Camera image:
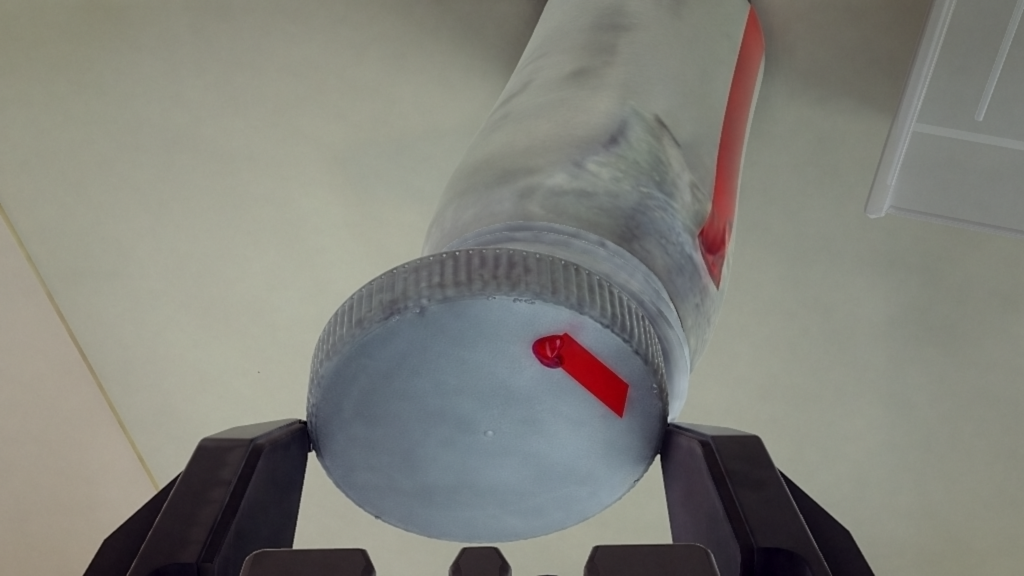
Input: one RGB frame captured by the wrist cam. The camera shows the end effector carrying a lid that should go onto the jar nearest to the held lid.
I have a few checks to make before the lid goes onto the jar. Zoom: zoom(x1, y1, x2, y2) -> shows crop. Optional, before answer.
zoom(170, 46, 700, 576)
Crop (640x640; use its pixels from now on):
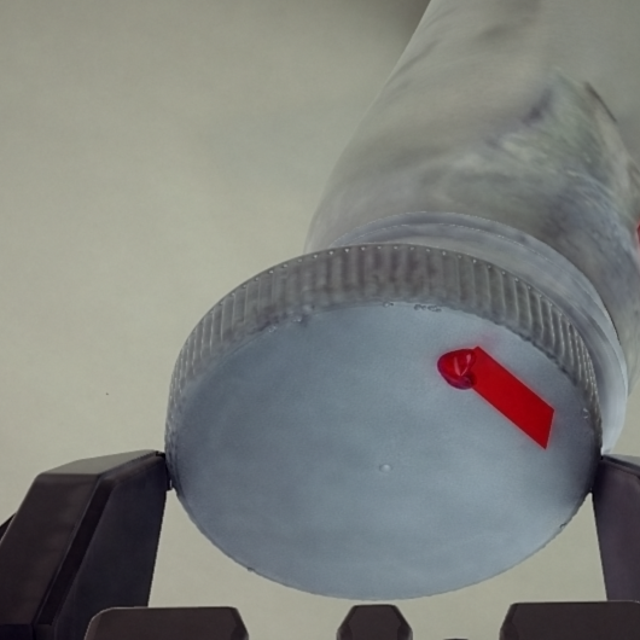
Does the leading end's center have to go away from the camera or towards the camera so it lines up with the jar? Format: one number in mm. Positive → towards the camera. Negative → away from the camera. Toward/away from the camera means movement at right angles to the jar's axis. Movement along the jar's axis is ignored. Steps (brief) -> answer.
Leading end at (383, 410), jar at (444, 390)
Gap along the axis ≈ 10.8 mm
Pushed straight on, it lands at (406, 352)
Its miss has a component of 21.8 px towards the camera
Scale that way ≈ 5.73 px/mm
Offset = 21.8 / 5.73 = 3.8 mm
Answer: -3.8
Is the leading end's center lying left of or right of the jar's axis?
Left
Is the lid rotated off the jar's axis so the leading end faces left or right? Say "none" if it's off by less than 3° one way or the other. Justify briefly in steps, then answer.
Leading end at (383, 410)
10 mm back along its center line: (385, 471)
If it were straight, that would be at (360, 469)
The difference has a component of 24.0 px right
At about 8.79 px/mm, that's 24.0 / 8.79 = 2.7 mm
Its rear end leans asin(2.7 / 10) = 16° that way, so its leading end points left
Answer: Left
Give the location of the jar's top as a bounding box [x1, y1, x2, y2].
[282, 249, 613, 509]
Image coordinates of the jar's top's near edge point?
(494, 263)
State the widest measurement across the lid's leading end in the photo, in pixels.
427 px
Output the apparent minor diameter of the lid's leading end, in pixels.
309 px
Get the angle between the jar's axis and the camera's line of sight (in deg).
44°
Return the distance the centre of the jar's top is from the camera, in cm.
17.4 cm
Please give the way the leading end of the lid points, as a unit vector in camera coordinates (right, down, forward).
[-0.03, -0.62, 0.78]
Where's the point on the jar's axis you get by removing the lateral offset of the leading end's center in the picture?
(423, 449)
